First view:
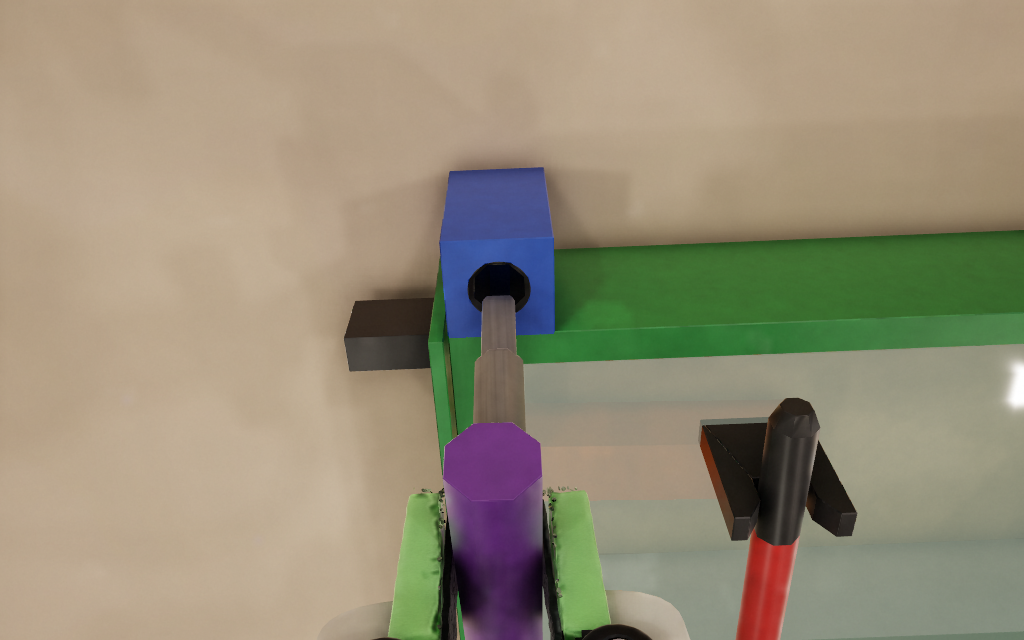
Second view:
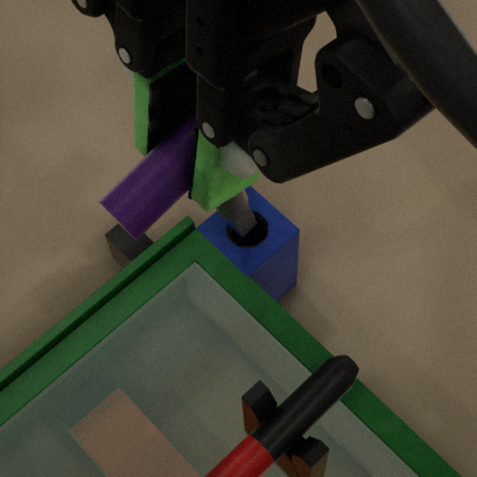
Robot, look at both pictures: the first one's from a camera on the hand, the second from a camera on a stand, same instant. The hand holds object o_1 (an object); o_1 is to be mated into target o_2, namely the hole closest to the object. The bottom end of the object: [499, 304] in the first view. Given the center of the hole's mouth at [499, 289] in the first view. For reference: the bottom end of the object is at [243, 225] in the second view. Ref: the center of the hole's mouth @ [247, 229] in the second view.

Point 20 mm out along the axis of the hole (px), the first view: [499, 331]
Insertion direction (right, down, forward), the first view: [-0.02, -0.51, 0.86]
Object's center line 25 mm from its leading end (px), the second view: [230, 201]
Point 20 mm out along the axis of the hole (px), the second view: [246, 202]
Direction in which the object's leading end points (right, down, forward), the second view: [0.19, 0.33, 0.93]
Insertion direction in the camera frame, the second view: [0.03, 0.46, 0.89]
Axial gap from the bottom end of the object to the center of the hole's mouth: 4 mm
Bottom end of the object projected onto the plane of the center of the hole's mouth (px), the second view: [244, 231]
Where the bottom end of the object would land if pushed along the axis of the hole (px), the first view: [499, 295]

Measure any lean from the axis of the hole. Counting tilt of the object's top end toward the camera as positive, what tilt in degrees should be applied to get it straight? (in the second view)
-7°

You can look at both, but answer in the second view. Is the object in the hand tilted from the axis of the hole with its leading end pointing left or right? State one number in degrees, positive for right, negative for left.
9

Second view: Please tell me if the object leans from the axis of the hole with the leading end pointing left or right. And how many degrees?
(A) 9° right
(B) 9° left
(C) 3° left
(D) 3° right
A

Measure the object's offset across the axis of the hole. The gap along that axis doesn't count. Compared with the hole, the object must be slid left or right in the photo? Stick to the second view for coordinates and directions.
Right

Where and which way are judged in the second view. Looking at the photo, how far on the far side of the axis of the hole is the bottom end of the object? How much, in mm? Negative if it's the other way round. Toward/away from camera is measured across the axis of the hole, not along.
-1
